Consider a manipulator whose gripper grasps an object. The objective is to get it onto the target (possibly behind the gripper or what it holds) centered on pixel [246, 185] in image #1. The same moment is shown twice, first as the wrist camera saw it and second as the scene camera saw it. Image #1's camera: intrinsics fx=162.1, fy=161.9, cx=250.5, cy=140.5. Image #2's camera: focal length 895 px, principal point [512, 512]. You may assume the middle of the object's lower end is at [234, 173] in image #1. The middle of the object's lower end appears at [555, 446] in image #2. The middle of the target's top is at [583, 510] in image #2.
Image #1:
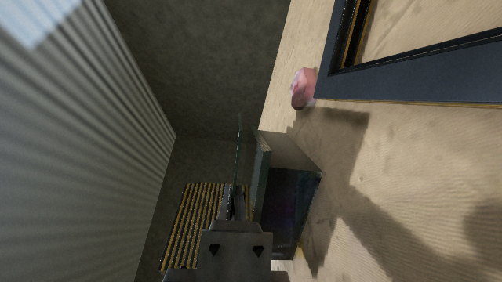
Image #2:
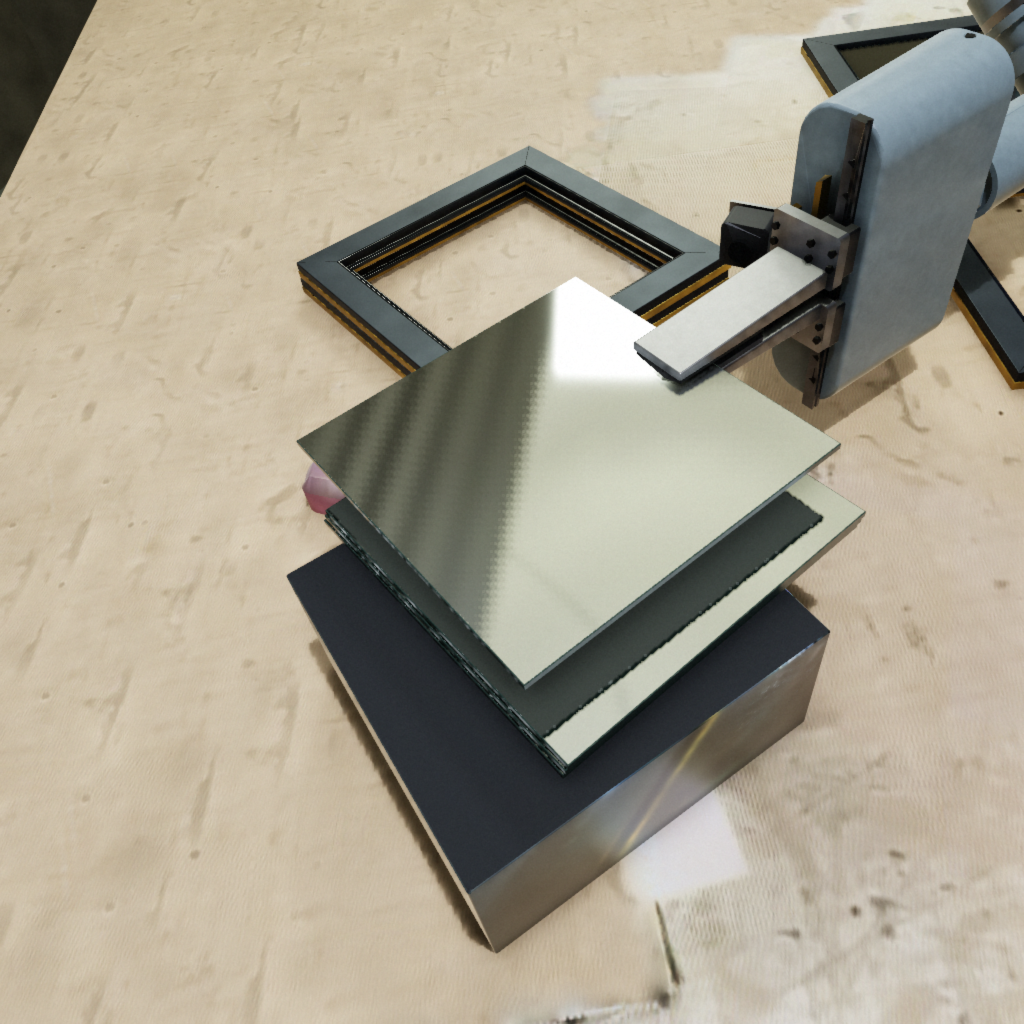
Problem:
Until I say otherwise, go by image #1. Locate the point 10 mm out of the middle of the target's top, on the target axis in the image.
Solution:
[240, 185]
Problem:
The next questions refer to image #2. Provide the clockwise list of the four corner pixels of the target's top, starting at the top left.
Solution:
[323, 509], [594, 336], [867, 511], [567, 767]
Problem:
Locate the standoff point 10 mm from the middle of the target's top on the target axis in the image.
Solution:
[582, 494]
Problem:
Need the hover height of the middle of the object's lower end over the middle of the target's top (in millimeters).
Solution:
20.5
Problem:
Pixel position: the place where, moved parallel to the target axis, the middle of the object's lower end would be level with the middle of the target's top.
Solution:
[558, 479]
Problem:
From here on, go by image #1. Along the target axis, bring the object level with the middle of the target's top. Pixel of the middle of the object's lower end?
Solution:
[248, 174]
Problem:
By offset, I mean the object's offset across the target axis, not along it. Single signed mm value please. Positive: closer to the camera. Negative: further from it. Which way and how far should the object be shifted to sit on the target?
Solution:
-12.9
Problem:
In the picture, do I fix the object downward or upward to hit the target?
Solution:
Fix it downward in the picture.
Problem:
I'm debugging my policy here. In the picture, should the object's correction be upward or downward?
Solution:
Downward
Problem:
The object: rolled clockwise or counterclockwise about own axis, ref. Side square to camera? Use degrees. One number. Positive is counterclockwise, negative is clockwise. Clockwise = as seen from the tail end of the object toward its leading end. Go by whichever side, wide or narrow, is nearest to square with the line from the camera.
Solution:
-26.5
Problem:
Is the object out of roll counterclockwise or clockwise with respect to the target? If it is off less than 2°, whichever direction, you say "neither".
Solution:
neither
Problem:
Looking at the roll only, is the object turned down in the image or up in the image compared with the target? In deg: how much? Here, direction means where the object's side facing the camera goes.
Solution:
1.4° down
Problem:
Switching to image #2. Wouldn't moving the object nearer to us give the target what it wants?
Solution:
Yes
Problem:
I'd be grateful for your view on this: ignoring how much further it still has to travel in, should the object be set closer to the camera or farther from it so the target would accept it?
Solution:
closer
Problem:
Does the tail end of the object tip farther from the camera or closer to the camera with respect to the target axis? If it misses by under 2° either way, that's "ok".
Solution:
ok
